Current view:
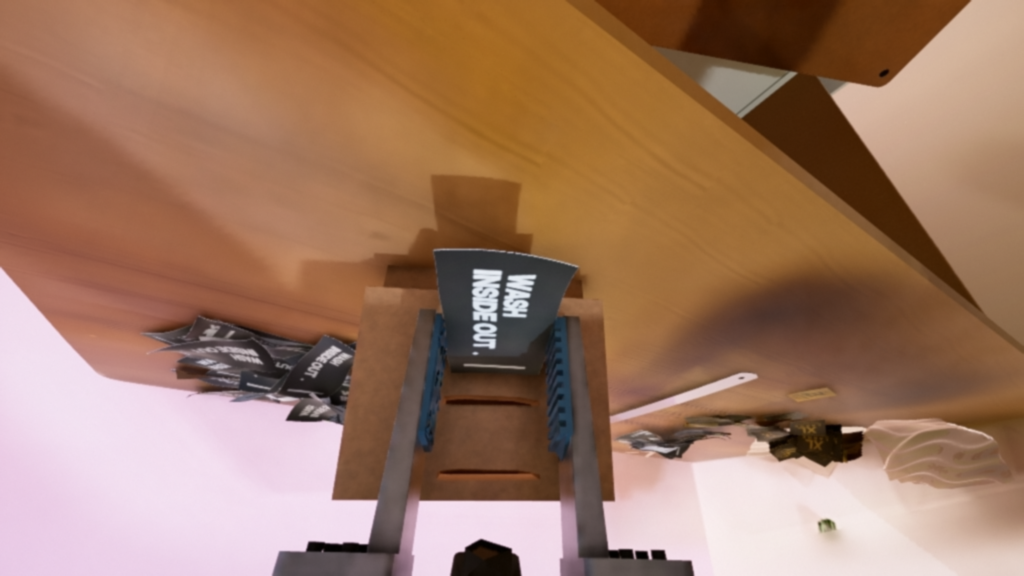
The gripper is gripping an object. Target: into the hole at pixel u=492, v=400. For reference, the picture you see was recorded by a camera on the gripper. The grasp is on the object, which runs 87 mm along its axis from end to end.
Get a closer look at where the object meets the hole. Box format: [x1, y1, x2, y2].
[390, 180, 640, 430]
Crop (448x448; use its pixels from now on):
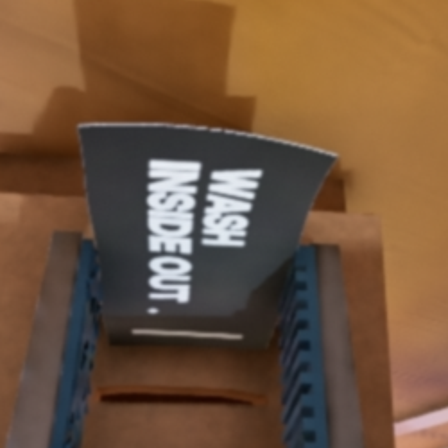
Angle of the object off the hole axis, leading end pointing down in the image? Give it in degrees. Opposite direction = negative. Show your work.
Leading end at (188, 346)
50 mm back along its center line: (196, 251)
If it were straight, that would be at (207, 310)
The difference has a component of 60.3 px up in the image
At about 5.12 px/mm, that's 60.3 / 5.12 = 11.8 mm
Its tail end leans asin(11.8 / 50) = 14° that way, so its leading end points down in the image
So: 14
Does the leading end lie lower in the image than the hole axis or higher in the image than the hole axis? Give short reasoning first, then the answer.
Leading end at (188, 346), hole at (182, 394)
Gap along the axis ≈ 1.9 mm
Pushed straight in, it lands at (187, 347)
Its miss has a component of 46.7 px up in the image
Scale that way ≈ 4.03 px/mm
Offset = 46.7 / 4.03 = 11.6 mm
So: Higher
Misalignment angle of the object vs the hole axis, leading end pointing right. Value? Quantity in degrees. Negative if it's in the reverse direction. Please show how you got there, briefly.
Leading end at (188, 346)
50 mm back along its center line: (196, 251)
If it were straight, that would be at (207, 310)
The difference has a component of 10.8 px left
At about 5.19 px/mm, that's 10.8 / 5.19 = 2.1 mm
Its tail end leans asin(2.1 / 50) = 2° that way, so its leading end points right
So: 2
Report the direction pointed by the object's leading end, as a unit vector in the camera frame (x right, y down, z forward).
[-0.07, 0.56, 0.83]
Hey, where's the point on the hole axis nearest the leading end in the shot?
(183, 393)
